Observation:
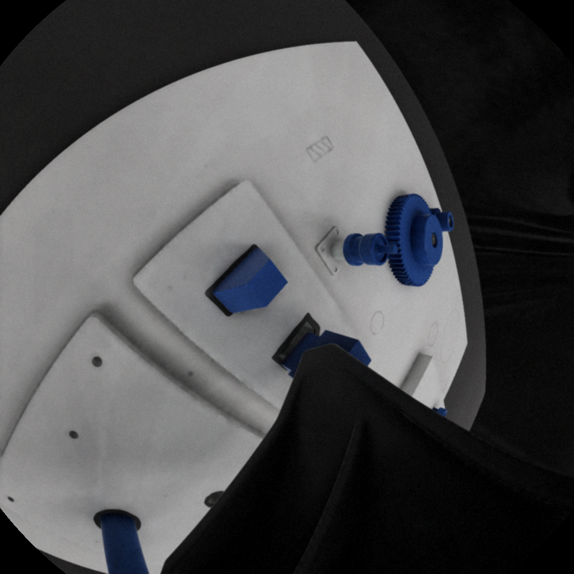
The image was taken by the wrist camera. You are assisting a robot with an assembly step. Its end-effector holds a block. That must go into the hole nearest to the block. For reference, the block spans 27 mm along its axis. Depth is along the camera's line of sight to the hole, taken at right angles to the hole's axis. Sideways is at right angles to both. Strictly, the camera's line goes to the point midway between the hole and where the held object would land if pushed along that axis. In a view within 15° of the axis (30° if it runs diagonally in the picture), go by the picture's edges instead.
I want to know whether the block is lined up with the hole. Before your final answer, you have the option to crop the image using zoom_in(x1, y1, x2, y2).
zoom_in(250, 300, 350, 400)
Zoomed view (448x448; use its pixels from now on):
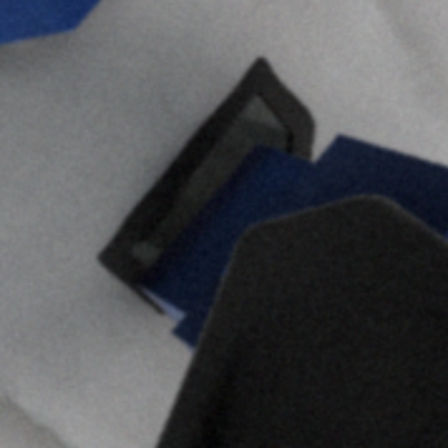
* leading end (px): [222, 238]
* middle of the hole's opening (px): [225, 201]
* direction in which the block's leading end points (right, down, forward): [-0.53, -0.07, 0.85]
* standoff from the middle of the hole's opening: 2 mm
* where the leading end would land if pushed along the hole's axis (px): [210, 232]

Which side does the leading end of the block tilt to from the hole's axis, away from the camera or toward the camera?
away
